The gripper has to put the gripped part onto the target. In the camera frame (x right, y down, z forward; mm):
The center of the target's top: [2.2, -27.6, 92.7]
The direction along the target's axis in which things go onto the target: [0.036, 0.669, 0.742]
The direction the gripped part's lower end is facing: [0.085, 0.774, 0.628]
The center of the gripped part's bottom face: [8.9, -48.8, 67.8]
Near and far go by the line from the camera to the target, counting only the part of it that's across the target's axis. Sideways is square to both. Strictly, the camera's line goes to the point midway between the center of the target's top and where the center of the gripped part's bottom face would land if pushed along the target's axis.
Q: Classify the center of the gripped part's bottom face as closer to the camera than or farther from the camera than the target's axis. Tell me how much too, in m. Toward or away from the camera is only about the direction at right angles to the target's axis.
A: closer, 0.001 m
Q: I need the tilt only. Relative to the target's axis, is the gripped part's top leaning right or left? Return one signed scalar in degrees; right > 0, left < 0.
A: -3
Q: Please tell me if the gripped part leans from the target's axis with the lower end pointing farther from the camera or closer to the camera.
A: closer
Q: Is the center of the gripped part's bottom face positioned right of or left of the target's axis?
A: right
